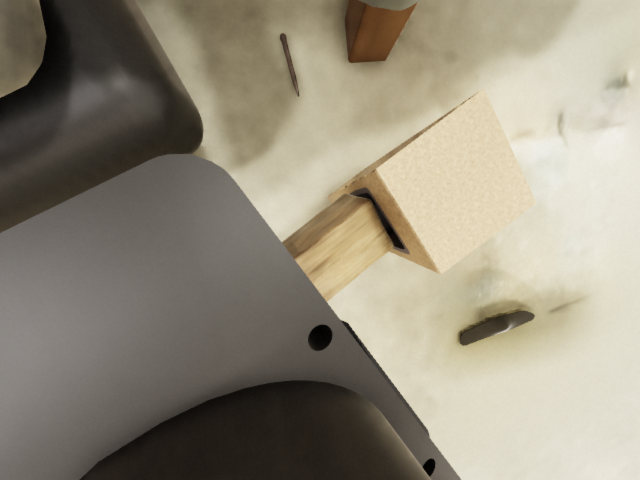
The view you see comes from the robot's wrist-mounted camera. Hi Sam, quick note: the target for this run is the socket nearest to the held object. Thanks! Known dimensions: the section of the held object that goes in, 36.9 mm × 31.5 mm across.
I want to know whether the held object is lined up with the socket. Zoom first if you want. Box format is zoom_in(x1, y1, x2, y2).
zoom_in(260, 150, 430, 320)
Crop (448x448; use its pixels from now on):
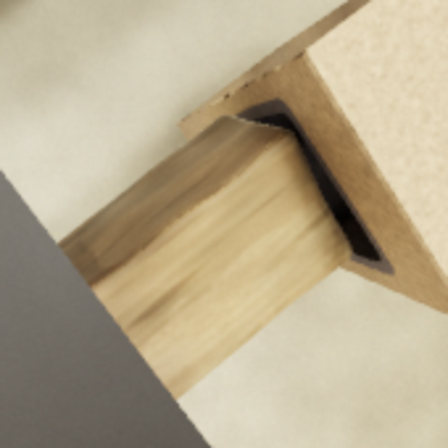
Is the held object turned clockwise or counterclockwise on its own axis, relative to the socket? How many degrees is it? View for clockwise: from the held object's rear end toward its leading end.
clockwise, 17.6 deg
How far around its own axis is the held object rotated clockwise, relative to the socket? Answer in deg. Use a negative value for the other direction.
17.6
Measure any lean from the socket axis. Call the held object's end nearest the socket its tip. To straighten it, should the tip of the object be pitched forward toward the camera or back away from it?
The tip should be pitched forward toward the camera.
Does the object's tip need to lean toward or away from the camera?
It needs to lean toward the camera.
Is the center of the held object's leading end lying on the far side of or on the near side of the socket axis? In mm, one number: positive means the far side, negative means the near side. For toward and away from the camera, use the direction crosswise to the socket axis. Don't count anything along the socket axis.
-1.2
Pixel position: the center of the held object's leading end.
x=289, y=179
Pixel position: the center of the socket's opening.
x=305, y=186
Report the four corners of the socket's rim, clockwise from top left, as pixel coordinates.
x=239, y=123, x=286, y=110, x=387, y=265, x=318, y=240
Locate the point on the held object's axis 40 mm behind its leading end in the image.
x=155, y=286
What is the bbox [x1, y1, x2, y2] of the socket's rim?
[239, 110, 387, 265]
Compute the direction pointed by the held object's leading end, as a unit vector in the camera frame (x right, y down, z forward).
[0.78, -0.62, 0.05]
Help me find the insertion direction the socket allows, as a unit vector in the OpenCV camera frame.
[0.80, -0.60, 0.00]
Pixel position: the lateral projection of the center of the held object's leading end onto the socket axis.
x=297, y=192
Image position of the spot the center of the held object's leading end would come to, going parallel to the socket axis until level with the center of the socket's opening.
x=296, y=173
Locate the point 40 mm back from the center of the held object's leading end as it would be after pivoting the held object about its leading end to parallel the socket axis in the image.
x=152, y=281
